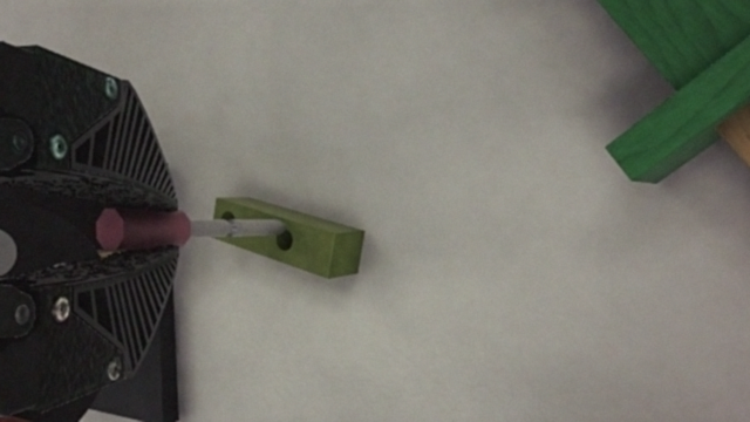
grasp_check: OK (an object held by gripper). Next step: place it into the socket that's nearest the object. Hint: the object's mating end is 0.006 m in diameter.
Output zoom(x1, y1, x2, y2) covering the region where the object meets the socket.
zoom(210, 150, 330, 270)
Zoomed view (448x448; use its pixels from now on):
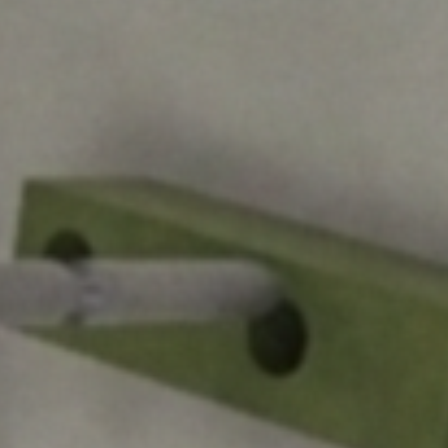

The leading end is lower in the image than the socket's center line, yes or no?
no

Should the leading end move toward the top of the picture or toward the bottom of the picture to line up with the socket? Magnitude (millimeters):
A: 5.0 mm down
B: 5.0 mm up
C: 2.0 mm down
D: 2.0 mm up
A
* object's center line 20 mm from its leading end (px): [150, 291]
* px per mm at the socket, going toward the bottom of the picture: 9.4
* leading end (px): [273, 290]
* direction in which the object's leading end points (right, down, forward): [0.49, 0.01, 0.87]

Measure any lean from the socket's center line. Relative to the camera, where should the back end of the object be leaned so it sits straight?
Away from the camera

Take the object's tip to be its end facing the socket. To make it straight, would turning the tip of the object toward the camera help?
Yes
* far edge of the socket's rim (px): [246, 338]
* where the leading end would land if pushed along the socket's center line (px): [276, 289]
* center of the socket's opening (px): [277, 336]

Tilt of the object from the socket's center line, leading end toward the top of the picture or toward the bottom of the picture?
down

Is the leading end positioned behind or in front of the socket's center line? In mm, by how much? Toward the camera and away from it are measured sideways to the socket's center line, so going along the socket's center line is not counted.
0.4 mm in front
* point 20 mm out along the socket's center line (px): [143, 348]
